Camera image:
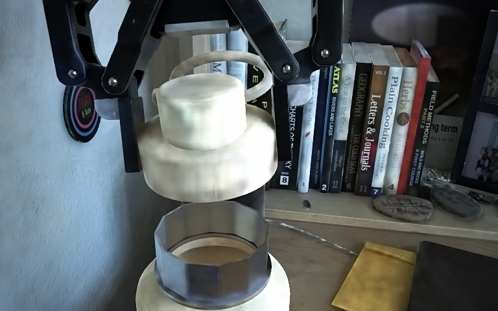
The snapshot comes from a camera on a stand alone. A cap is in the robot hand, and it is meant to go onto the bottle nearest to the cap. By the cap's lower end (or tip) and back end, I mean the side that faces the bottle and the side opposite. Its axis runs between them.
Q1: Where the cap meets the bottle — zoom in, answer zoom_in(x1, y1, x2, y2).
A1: zoom_in(80, 31, 360, 311)
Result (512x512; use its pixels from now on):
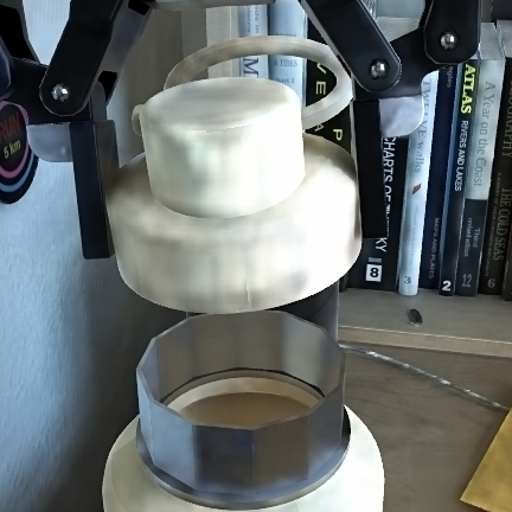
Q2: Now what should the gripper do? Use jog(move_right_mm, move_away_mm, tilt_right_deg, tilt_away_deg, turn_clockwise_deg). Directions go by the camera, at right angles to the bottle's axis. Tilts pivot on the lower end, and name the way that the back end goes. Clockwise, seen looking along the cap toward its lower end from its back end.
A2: jog(0.2, -5.8, 5, 2, 0)
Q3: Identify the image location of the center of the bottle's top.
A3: [243, 362]
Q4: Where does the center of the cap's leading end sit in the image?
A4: [240, 247]
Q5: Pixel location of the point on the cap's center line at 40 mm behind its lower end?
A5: [226, 118]
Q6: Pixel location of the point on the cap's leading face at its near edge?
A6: [242, 315]
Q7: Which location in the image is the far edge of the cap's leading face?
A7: [239, 196]
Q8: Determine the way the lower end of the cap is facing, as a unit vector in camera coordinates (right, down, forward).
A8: [0.06, 0.88, 0.47]
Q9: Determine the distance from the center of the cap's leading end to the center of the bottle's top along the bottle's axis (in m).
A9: 0.0361 m
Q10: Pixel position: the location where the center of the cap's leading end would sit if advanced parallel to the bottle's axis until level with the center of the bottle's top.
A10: [243, 351]
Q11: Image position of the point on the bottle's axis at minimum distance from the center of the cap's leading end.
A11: [241, 257]
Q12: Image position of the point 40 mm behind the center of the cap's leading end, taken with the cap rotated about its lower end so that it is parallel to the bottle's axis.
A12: [238, 116]
